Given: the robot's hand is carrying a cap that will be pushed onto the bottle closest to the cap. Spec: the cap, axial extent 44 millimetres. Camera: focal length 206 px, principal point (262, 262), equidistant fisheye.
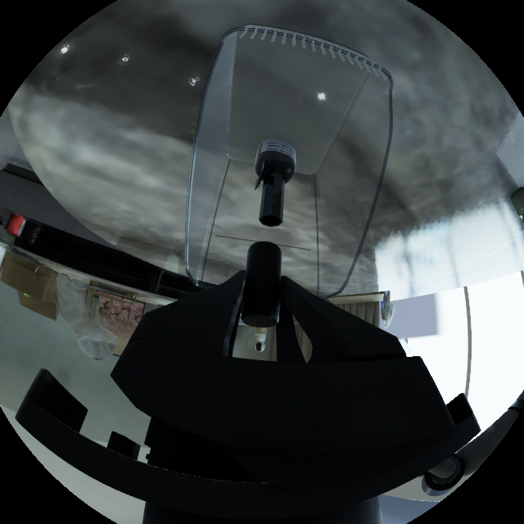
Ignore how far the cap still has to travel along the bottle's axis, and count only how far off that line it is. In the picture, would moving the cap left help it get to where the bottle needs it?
No

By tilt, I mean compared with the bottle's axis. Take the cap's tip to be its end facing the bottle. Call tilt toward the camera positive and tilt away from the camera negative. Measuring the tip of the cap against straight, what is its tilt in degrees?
-17°

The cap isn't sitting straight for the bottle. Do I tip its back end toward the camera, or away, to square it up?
Away

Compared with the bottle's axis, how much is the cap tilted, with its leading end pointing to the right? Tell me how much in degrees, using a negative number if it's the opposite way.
-1

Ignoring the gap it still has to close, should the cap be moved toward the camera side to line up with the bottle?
No
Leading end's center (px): (264, 252)
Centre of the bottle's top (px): (270, 220)
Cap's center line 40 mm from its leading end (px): (260, 314)
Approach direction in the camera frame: [0.09, -0.93, 0.36]
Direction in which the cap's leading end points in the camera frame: [0.06, -0.79, 0.61]
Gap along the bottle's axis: 25 mm
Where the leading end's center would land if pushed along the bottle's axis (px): (267, 218)
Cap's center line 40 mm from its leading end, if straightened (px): (258, 319)
